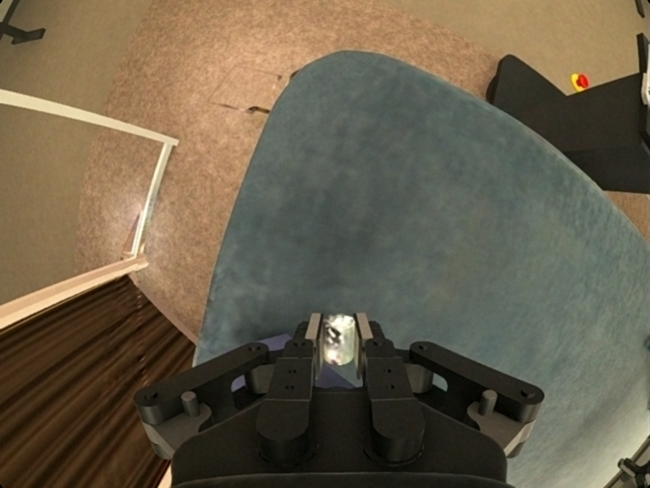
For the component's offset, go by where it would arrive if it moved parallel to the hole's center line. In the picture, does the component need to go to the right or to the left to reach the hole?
It needs to go to the right.
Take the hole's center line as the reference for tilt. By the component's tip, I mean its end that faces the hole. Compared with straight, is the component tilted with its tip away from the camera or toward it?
It's tilted with its tip away from the camera.
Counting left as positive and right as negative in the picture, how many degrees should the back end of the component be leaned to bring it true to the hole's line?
-4°
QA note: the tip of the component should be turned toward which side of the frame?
Left
